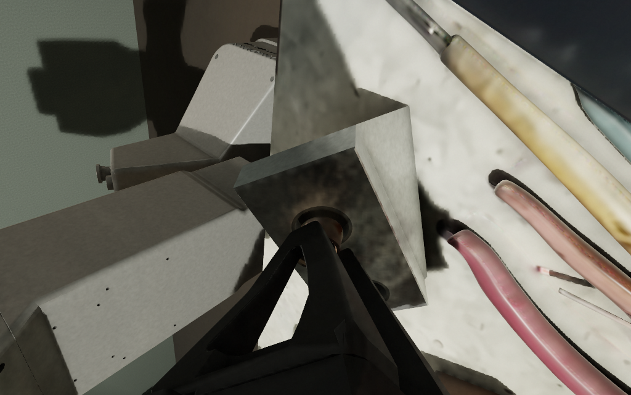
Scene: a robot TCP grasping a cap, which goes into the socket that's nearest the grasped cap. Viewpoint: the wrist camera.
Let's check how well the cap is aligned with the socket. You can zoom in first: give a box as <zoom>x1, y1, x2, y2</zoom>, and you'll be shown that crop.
<zoom>280, 180, 380, 280</zoom>
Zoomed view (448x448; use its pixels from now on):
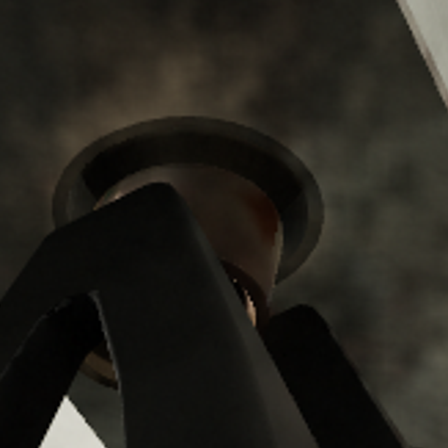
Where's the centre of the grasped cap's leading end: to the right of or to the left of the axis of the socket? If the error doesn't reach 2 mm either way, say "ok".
ok
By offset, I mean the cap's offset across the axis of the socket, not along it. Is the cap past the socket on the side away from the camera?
Yes
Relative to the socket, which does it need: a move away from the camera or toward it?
toward
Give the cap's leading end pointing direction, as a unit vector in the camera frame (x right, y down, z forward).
[0.09, -0.64, 0.76]
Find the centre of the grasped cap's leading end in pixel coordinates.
(184, 231)
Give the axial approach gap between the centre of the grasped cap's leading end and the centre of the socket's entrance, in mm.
1 mm
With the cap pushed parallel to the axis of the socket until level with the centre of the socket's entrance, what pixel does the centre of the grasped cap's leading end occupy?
(185, 226)
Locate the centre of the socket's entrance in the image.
(186, 215)
